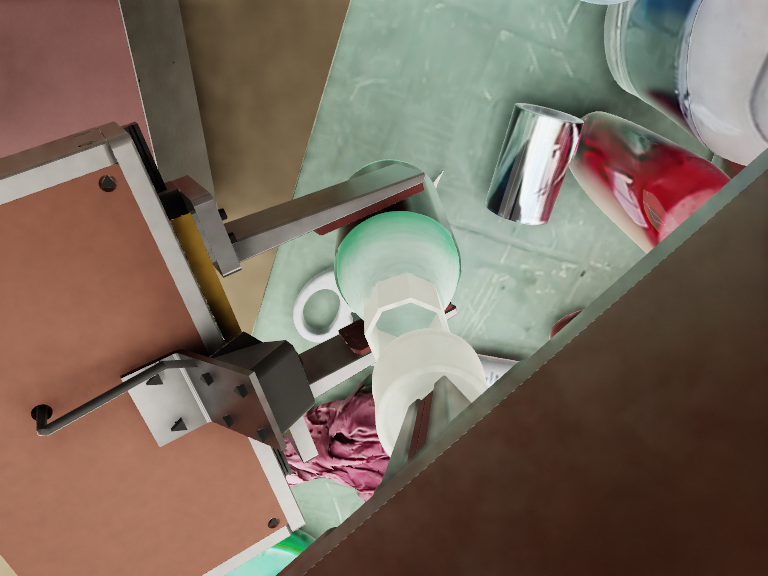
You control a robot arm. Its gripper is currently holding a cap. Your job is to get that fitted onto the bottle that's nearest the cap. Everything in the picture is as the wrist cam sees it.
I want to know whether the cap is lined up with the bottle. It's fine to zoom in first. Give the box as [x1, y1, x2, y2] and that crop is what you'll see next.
[330, 250, 560, 480]
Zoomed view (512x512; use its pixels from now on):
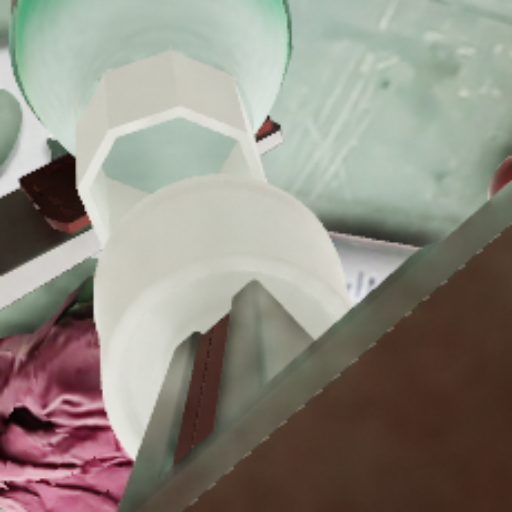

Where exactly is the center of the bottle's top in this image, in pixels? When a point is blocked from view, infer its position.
(173, 191)

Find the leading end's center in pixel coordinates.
(217, 289)

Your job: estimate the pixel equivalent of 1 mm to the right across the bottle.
7.4

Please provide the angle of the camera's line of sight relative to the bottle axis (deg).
32°

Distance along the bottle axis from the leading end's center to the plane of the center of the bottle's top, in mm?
15.7 mm

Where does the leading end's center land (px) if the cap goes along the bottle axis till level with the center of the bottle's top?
(204, 220)

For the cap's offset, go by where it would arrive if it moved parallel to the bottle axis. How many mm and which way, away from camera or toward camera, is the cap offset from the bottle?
5.4 mm away from the camera.

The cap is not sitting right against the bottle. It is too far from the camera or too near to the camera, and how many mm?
Too far from the camera, by 5.4 mm.

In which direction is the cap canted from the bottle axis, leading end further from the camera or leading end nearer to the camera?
Further

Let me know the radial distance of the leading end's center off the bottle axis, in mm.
6.5 mm
